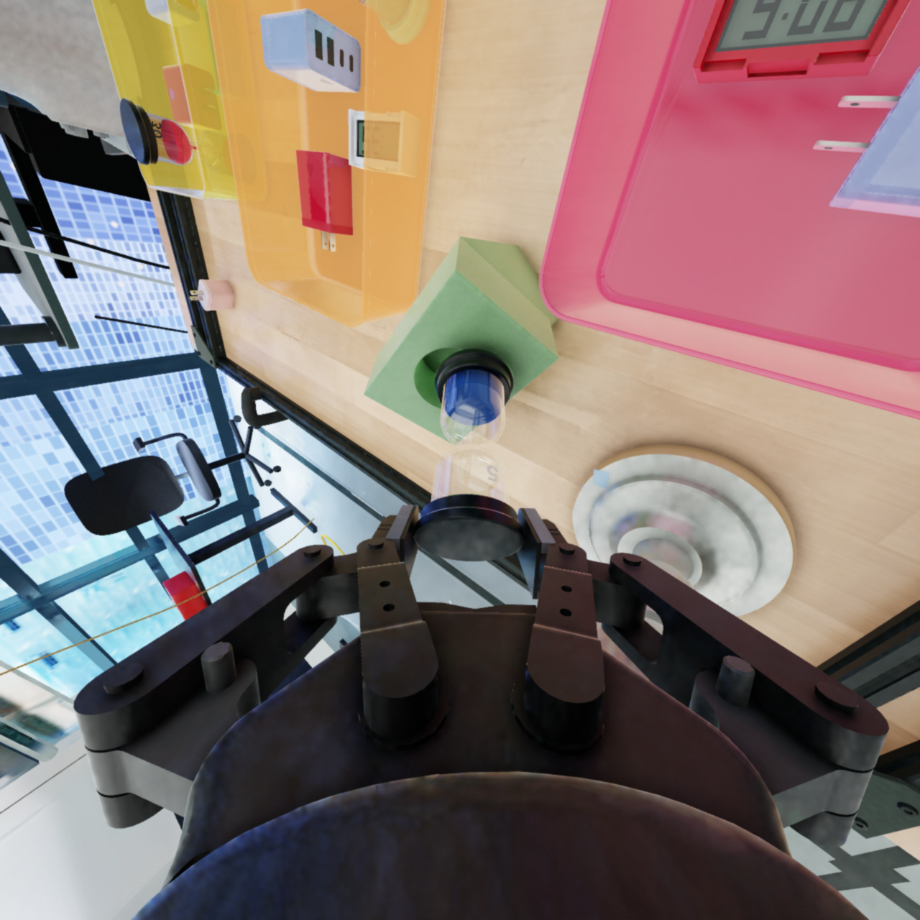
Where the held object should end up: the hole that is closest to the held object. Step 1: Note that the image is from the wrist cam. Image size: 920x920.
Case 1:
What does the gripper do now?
Swing the held object's rear end 3.6 deg toward the viewer, pivoting on its leading end. Move the held object 13.4 mm to the left and 8.2 mm away from the viewer. Then guide it straight in.
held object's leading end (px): x=474, y=380
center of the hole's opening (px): x=451, y=381
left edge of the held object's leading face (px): x=435, y=378
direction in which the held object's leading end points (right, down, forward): [0.05, -0.81, 0.59]
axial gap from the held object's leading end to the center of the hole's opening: 8.5 mm
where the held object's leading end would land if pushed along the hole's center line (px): x=474, y=372
